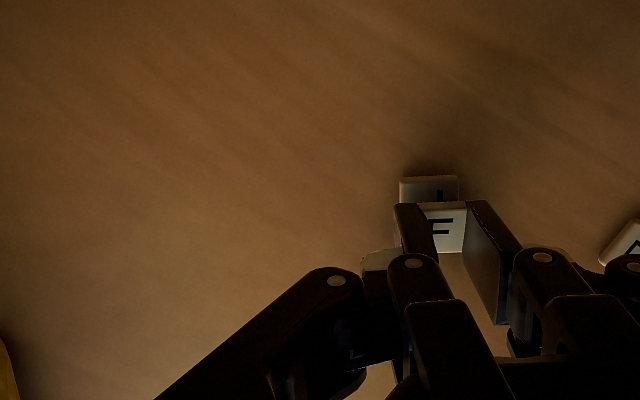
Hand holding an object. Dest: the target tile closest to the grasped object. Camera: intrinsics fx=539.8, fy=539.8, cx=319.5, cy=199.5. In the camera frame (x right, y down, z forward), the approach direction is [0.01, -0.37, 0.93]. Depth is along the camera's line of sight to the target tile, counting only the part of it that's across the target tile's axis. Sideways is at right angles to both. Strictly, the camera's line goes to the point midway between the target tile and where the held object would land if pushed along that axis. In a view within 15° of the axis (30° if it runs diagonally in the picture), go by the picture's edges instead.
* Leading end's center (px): [437, 224]
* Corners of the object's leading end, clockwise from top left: [409, 201], [470, 199], [463, 244], [406, 247]
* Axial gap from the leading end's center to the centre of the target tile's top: 0.0039 m
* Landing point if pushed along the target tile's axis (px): [434, 219]
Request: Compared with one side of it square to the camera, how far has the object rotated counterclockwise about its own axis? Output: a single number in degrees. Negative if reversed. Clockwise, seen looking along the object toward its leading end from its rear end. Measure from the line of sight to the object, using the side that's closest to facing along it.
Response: -17
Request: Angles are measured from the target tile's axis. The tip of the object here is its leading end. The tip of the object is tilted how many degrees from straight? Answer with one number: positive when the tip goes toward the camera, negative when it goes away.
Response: +14°
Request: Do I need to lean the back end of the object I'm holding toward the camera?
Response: Yes.
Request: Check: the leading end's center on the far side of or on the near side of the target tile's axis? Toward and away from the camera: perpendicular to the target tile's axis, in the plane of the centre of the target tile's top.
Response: Far side
